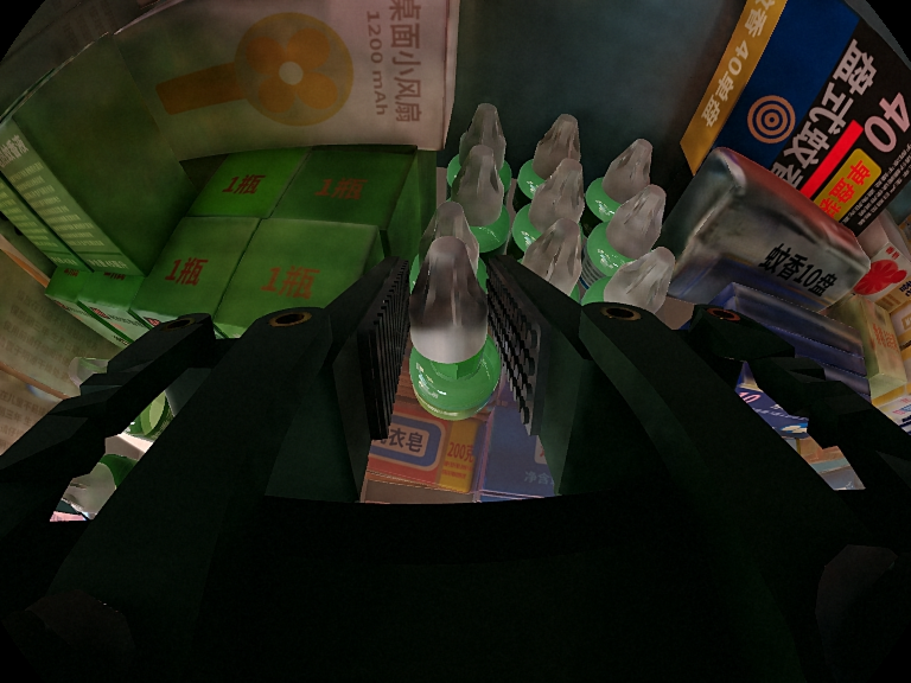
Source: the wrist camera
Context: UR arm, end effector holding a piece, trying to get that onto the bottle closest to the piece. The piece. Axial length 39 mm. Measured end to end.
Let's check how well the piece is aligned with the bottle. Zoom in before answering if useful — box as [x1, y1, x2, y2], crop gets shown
[360, 200, 540, 380]
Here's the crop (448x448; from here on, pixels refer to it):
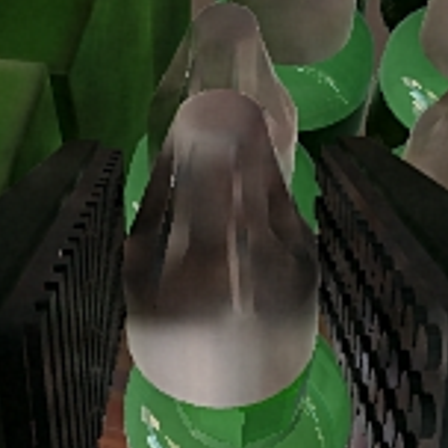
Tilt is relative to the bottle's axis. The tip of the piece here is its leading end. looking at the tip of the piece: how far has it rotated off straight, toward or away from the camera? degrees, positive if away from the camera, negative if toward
-13°
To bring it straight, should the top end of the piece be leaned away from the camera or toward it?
Lean it 13 degrees toward the camera.
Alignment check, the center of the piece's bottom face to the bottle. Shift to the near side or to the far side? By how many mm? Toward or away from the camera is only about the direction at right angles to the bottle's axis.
0 mm
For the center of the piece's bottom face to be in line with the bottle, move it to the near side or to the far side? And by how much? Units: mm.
0 mm
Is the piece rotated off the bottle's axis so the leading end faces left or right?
Right
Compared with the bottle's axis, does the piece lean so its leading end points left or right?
Right
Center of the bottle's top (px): (244, 344)
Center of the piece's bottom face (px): (221, 329)
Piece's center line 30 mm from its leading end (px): (221, 171)
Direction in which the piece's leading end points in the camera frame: [-0.01, 0.60, 0.80]
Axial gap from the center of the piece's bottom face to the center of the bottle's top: 5 mm
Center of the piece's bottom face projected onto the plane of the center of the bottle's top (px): (221, 344)
